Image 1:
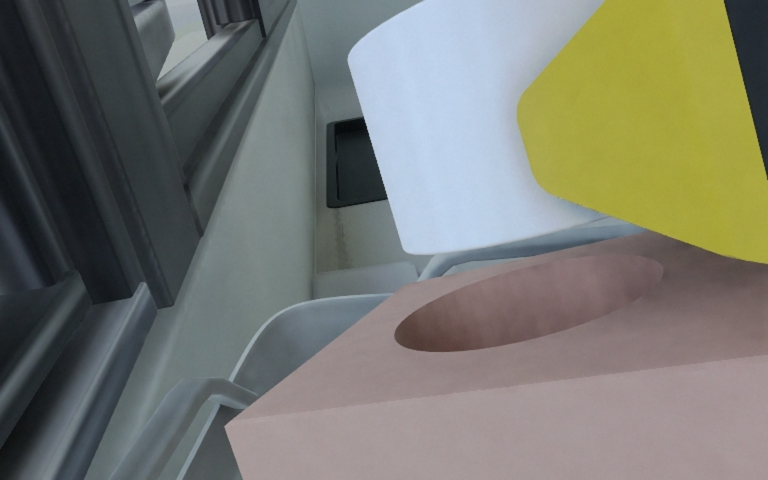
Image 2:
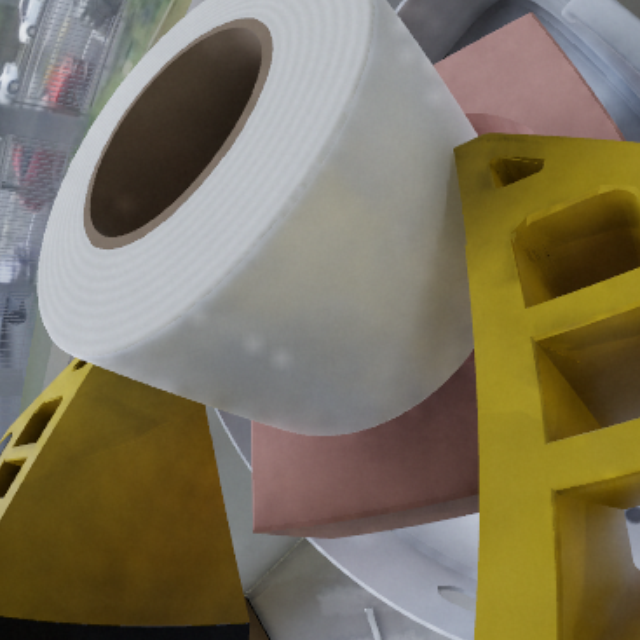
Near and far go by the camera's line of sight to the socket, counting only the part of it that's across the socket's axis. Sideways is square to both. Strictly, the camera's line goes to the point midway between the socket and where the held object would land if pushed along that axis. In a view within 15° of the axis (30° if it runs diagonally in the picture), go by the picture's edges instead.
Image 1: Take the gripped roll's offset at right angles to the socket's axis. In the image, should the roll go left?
Yes

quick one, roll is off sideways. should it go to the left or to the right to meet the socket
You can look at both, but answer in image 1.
to the left

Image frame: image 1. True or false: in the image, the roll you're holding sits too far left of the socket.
False

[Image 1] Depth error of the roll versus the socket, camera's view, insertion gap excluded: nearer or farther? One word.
nearer

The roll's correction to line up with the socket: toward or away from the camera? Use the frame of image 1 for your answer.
Away
